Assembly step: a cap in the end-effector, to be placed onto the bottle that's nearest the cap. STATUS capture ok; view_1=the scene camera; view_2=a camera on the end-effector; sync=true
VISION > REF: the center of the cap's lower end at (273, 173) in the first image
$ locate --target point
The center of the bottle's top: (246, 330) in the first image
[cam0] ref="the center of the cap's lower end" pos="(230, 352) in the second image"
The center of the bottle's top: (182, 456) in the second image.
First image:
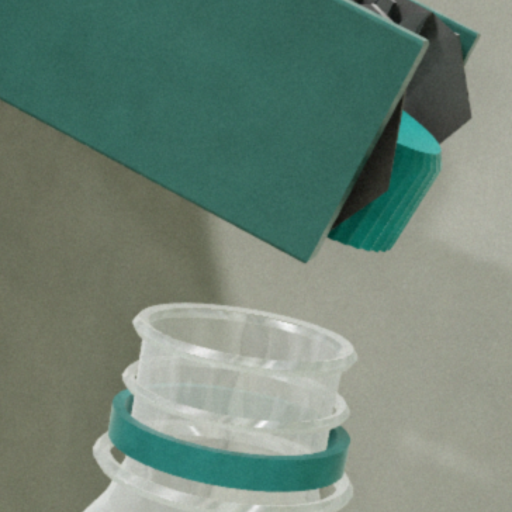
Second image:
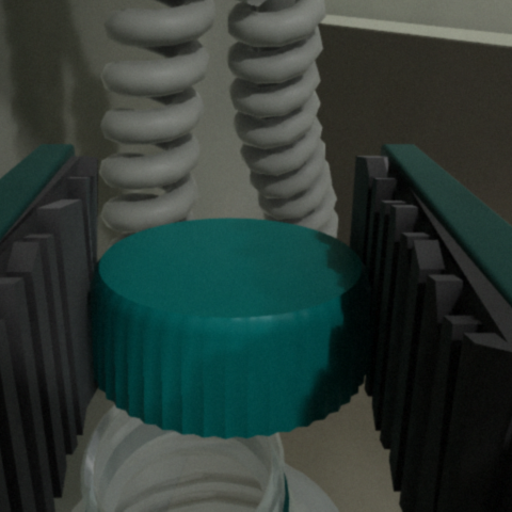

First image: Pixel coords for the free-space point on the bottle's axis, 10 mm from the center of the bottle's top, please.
(259, 251)
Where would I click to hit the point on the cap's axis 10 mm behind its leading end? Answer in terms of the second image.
(230, 274)
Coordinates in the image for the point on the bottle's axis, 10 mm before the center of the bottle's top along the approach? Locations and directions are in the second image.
(177, 415)
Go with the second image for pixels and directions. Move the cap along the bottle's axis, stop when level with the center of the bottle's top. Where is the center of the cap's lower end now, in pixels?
(233, 444)
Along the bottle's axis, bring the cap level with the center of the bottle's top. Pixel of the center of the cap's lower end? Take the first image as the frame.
(244, 343)
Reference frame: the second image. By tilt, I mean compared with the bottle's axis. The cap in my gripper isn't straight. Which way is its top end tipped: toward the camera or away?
Away from the camera.
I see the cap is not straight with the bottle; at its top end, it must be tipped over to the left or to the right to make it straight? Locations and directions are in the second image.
It must be tipped to the left.
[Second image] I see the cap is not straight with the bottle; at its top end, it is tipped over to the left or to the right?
It is tipped to the right.
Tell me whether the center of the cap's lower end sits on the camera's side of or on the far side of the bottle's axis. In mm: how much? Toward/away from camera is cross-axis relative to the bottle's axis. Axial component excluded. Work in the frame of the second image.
far side, 1.0 mm
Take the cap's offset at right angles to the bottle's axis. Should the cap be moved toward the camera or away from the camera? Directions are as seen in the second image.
toward the camera
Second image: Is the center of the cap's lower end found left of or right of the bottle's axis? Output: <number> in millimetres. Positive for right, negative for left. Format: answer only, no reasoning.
7.1
